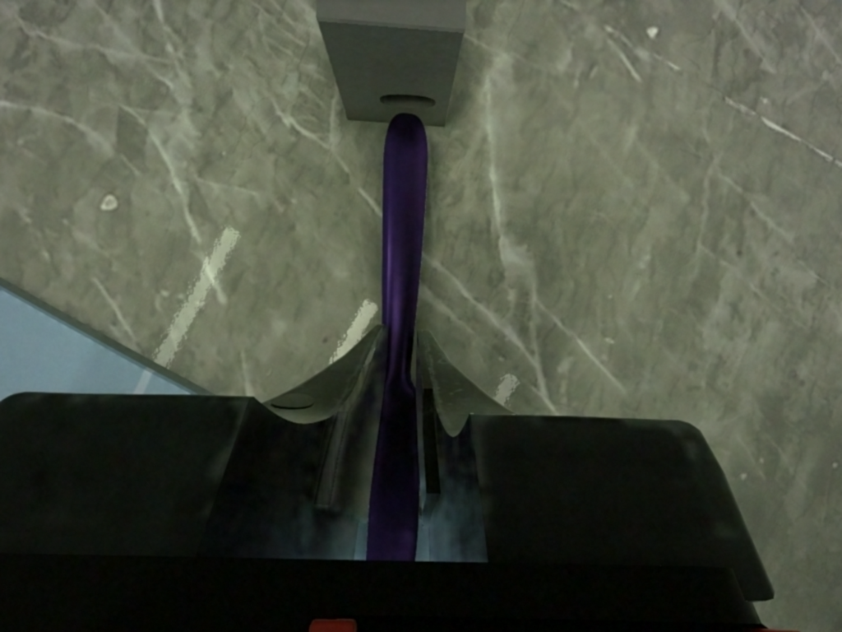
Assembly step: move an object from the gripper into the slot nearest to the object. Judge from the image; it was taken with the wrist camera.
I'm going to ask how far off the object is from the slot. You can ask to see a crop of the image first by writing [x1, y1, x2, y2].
[270, 20, 540, 290]
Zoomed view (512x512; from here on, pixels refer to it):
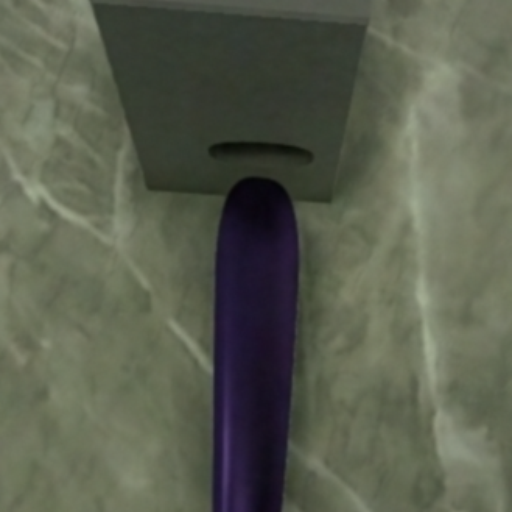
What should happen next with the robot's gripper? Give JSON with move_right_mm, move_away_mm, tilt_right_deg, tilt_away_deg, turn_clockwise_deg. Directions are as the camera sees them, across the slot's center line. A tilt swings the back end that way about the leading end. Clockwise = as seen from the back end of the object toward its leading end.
{"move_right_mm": 0.1, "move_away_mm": 4.5, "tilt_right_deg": -1, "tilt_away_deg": 2, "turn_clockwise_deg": 0}
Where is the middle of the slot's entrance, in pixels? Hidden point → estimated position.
(261, 154)
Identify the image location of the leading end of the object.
(259, 179)
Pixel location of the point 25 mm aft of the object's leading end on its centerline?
(254, 299)
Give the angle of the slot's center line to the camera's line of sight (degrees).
61
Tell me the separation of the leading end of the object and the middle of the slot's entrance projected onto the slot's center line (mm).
8
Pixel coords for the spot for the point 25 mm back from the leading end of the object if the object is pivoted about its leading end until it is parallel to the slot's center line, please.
(253, 300)
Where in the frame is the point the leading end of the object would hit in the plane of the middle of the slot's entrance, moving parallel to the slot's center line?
(261, 142)
